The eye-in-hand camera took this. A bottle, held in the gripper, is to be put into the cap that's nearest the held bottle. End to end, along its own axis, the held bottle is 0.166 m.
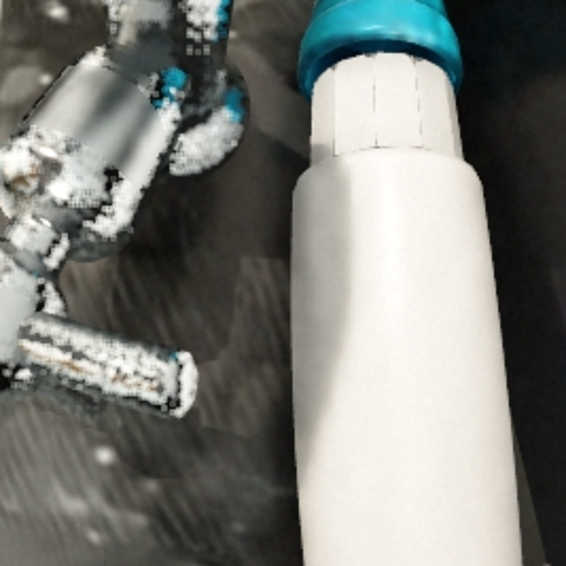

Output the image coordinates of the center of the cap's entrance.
[380, 86]
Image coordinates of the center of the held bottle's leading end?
[382, 95]
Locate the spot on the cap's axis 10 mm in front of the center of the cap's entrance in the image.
[381, 123]
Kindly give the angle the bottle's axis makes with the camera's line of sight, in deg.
56
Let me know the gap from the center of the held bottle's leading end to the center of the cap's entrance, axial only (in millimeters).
1.4
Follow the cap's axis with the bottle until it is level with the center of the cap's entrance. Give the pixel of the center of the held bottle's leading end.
[382, 90]
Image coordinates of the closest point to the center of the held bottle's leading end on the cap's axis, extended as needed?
[380, 91]
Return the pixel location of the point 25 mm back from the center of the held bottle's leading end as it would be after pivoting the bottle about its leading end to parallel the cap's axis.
[385, 194]
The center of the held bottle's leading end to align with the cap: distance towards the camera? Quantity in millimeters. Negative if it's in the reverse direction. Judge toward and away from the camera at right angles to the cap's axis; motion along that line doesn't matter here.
1.8
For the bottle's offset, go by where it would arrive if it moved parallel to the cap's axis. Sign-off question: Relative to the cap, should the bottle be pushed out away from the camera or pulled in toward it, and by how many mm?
In toward the camera, 1.8 mm
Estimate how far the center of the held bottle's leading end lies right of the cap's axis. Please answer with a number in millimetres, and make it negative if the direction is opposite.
0.4
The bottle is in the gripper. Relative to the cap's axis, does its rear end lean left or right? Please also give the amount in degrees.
1 degree right
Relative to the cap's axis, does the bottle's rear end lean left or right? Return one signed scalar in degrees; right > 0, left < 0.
1
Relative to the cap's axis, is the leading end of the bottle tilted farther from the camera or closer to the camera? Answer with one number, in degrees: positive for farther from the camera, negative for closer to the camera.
0
